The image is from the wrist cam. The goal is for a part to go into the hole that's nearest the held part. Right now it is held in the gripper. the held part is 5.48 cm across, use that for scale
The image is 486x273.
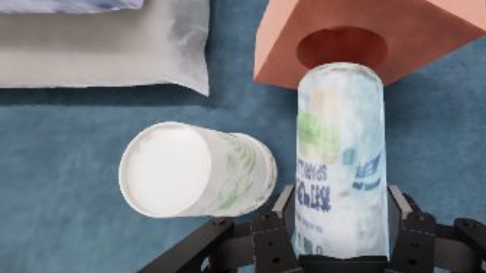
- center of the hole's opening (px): [341, 55]
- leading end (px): [340, 79]
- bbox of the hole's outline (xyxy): [296, 26, 388, 75]
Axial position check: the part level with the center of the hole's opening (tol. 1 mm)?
no
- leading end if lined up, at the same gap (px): [341, 73]
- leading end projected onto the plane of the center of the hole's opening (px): [340, 62]
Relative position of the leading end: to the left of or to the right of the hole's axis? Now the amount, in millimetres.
left, 1.0 mm
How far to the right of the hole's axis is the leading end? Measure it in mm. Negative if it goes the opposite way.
-1.0
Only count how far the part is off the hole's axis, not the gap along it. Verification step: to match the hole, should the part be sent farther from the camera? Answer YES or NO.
NO
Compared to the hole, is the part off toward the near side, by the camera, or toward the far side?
Toward the far side, 8.7 mm.
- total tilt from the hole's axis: 0°
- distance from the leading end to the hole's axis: 8.7 mm
